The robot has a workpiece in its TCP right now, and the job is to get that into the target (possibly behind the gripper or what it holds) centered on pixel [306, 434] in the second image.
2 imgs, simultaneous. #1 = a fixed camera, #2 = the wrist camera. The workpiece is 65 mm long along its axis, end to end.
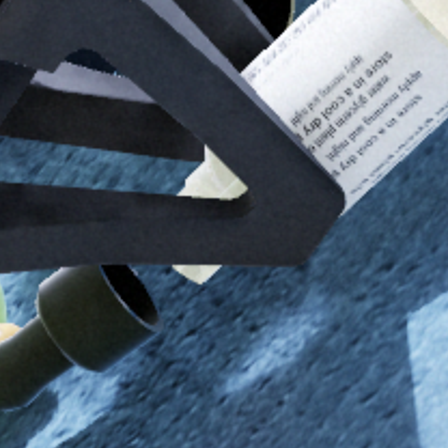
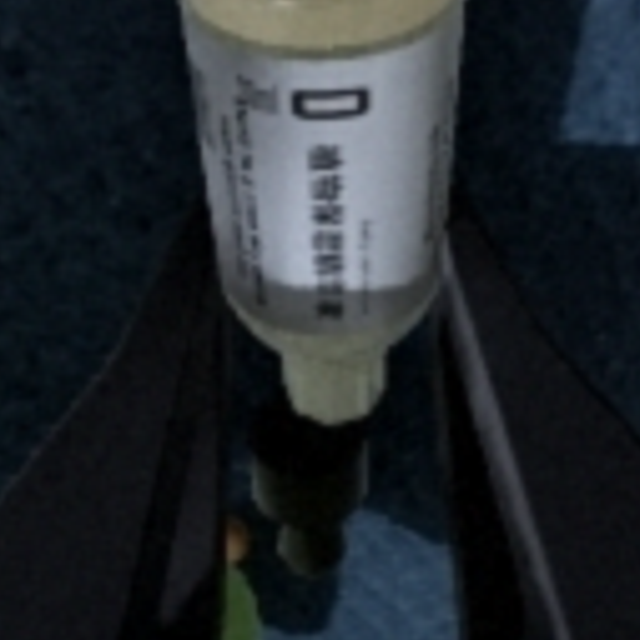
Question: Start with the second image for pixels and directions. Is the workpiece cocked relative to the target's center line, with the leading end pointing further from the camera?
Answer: yes
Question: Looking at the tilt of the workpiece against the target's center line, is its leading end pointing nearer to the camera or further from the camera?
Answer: further
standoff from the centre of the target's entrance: 11.5 mm
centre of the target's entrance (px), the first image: (128, 287)
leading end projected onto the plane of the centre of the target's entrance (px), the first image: (122, 292)
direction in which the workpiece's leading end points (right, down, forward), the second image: [0.03, 0.63, 0.78]
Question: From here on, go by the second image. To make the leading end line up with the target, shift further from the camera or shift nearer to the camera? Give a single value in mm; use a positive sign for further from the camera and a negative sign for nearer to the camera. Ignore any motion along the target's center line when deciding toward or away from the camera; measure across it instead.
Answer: 2.5
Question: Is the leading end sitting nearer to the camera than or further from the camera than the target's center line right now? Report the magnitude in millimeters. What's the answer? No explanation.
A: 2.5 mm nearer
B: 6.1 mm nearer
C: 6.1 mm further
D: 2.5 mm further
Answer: A
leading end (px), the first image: (176, 251)
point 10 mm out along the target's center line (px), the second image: (303, 385)
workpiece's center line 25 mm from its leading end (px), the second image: (330, 252)
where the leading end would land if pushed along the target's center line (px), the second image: (336, 444)
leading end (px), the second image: (334, 386)
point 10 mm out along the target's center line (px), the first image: (175, 251)
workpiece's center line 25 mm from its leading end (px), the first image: (284, 150)
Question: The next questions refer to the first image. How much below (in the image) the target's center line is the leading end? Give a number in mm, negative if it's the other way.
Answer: 0.1
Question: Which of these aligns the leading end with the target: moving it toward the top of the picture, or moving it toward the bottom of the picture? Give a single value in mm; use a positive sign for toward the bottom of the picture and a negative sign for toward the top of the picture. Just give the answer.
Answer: -0.1
